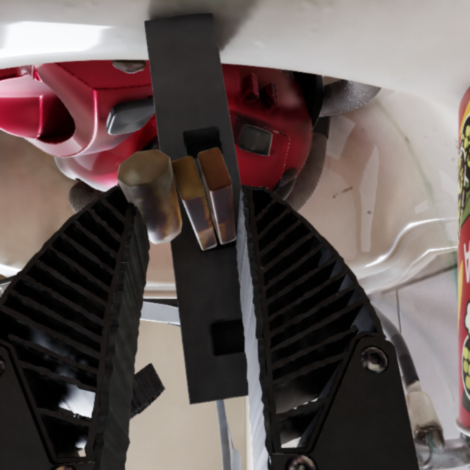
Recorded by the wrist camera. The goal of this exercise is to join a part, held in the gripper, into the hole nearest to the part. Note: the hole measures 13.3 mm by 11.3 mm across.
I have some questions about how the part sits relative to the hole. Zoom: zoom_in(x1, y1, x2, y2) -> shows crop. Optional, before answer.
zoom_in(160, 180, 260, 280)
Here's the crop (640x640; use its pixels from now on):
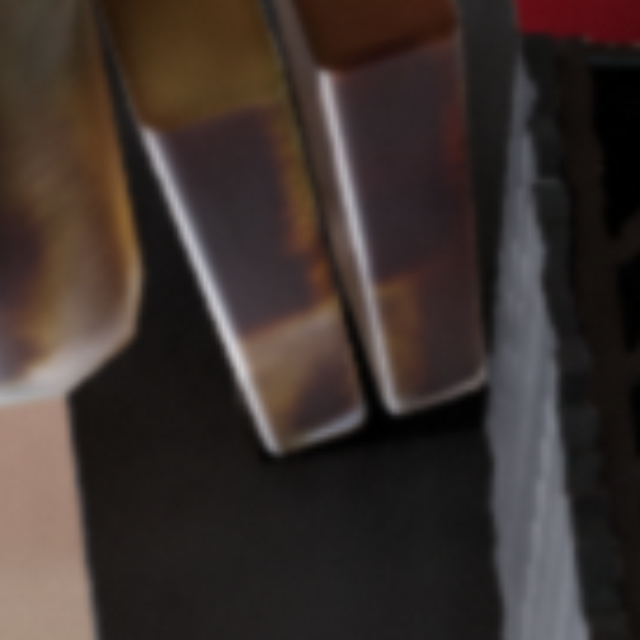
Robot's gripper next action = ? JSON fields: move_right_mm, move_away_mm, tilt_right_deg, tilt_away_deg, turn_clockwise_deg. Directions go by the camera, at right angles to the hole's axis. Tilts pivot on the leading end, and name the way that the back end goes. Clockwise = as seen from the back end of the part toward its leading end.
{"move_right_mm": 0.3, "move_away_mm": 0.1, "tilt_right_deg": -1, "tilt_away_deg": 1, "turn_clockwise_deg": 10}
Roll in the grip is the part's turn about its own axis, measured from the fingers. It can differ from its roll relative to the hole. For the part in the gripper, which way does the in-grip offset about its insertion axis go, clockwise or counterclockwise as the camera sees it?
counterclockwise
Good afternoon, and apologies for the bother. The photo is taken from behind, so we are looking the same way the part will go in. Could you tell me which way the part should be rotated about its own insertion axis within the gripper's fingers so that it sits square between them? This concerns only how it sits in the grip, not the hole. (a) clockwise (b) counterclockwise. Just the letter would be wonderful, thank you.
a
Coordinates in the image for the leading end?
(350, 337)
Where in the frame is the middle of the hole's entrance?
(357, 343)
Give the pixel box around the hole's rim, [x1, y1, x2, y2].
[219, 223, 497, 464]
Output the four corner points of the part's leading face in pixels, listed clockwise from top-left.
(212, 286), (429, 215), (490, 388), (270, 462)
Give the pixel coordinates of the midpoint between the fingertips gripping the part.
(206, 247)
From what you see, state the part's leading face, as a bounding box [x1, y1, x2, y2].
[212, 215, 490, 462]
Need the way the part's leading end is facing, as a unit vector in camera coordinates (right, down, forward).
[0.01, 0.25, 0.97]
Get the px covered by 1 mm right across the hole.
18.9
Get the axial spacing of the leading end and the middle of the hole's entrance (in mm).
1.6 mm
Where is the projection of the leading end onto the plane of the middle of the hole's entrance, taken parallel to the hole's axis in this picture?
(352, 345)
